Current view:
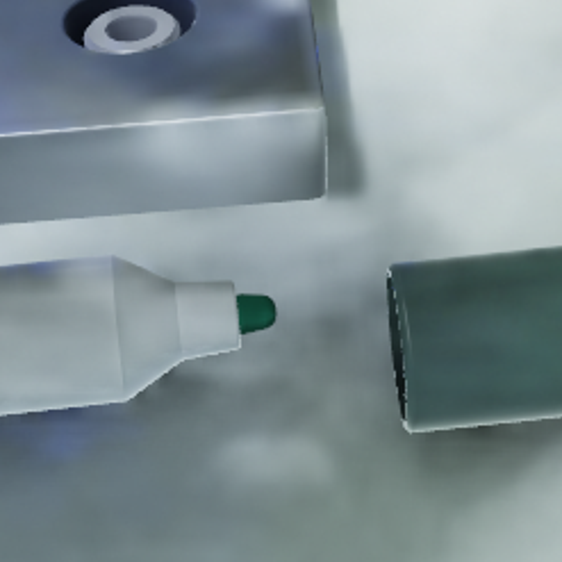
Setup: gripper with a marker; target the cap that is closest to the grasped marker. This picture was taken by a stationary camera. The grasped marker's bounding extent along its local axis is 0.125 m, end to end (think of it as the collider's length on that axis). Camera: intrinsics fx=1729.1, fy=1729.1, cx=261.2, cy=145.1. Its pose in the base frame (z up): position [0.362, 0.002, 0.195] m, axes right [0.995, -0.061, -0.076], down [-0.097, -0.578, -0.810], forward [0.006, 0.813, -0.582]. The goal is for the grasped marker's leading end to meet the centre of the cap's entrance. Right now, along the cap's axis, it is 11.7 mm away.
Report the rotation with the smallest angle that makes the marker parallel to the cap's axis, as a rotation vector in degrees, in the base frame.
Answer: [0, -2, -2]

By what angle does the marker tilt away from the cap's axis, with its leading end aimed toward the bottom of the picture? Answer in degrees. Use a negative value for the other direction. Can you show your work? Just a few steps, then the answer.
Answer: Leading end at [276, 310]
20 mm back along its center line: [80, 331]
If it were straight, that would be at [81, 330]
The difference has a component of 0.9 px toward the bottom of the picture
At about 9.86 px/mm, that's 0.9 / 9.86 = 0.1 mm
Its rear end leans asin(0.1 / 20) = 0° that way
Final answer: 0

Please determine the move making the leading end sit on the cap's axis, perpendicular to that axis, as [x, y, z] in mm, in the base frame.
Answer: [0.0, -5.0, -2.2]

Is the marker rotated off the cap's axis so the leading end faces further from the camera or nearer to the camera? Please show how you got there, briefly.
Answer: Leading end at [276, 310]
20 mm back along its center line: [80, 331]
If it were straight, that would be at [81, 330]
The difference has a component of 1.2 px nearer to the camera
At about 1.11 px/mm, that's 1.2 / 1.11 = 1.1 mm
Its rear end leans asin(1.1 / 20) = 3° that way, so its leading end points further from the camera
Final answer: Further

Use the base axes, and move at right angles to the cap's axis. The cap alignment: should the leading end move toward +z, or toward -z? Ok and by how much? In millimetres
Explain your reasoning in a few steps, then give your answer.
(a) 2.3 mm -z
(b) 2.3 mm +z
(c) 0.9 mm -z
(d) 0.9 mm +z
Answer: Move toward the bottom of the picture ≈ 5.0 mm, along [0.00, -0.67, -0.75]
Move further from the camera ≈ -2.2 mm, along [0.00, 0.75, -0.67]
z: 5.0 × -0.75 + -2.2 × -0.67 = -2.3 mm
Final answer: a

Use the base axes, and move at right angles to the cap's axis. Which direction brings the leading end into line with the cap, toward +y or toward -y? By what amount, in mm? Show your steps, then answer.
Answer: Move toward the bottom of the picture ≈ 5.0 mm, along [0.00, -0.67, -0.75]
Move further from the camera ≈ -2.2 mm, along [0.00, 0.75, -0.67]
y: 5.0 × -0.67 + -2.2 × 0.75 = -5.0 mm
Final answer: -y, 5.0 mm
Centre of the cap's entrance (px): [396, 347]
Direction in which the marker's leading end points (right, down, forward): [0.99, -0.10, 0.06]
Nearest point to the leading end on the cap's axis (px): [281, 359]
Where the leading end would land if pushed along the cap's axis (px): [389, 298]
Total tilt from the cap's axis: 3°
